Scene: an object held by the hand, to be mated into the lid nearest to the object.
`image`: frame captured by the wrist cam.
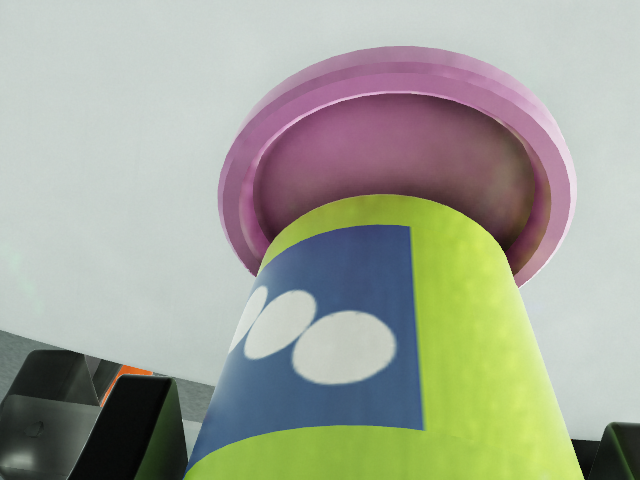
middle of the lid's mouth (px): (388, 223)
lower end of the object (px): (381, 282)
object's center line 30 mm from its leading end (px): (369, 468)
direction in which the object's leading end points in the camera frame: [0.12, -0.67, 0.73]
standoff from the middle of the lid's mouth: 1.7 mm
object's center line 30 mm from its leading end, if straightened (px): (371, 468)
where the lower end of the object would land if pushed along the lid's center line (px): (382, 274)
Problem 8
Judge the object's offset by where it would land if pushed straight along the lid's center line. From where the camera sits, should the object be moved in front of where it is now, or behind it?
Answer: in front
